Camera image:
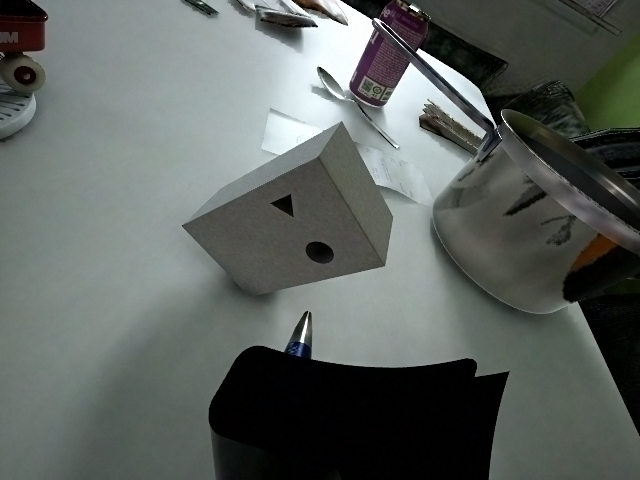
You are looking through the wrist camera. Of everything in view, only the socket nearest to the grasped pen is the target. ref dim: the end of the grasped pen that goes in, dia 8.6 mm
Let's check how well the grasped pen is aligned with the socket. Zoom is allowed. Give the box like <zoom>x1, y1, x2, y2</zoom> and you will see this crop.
<zoom>240, 210, 410, 380</zoom>
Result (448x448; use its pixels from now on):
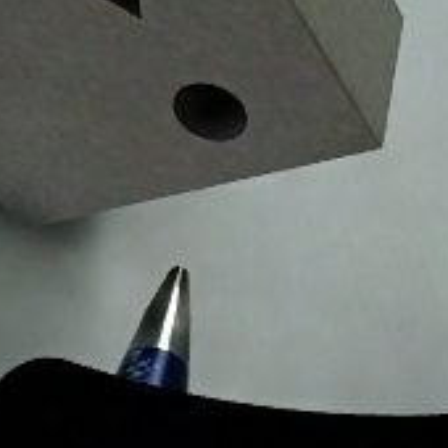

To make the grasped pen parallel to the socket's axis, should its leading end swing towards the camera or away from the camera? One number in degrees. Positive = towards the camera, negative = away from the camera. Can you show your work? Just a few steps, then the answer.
If it were straight, the grasped pen would be seen about 57° from end-on
It's seen about 49° from end-on
Its rear end leans 57 - 49 = 8° towards the camera, so its leading end points away from the camera
Final answer: 8

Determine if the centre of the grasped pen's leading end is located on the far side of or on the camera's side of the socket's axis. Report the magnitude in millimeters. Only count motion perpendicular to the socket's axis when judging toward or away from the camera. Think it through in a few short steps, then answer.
Leading end at (179, 273), socket at (209, 113)
Gap along the axis ≈ 34.3 mm
Pushed straight in, it lands at (245, 97)
Its miss has a component of 27.9 px towards the camera
Scale that way ≈ 4.38 px/mm
Offset = 27.9 / 4.38 = 6.4 mm
Final answer: camera's side, 6.4 mm

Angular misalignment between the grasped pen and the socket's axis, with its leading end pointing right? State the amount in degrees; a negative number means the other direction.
-5
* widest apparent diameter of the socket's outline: 78 px
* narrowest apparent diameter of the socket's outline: 54 px
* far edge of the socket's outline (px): (200, 137)
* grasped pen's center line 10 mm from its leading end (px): (163, 338)
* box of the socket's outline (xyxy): [172, 83, 247, 141]
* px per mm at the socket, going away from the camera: 4.2
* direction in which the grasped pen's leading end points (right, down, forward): [0.15, -0.54, 0.82]
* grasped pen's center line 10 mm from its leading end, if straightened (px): (152, 342)
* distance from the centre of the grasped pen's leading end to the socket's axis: 7.8 mm
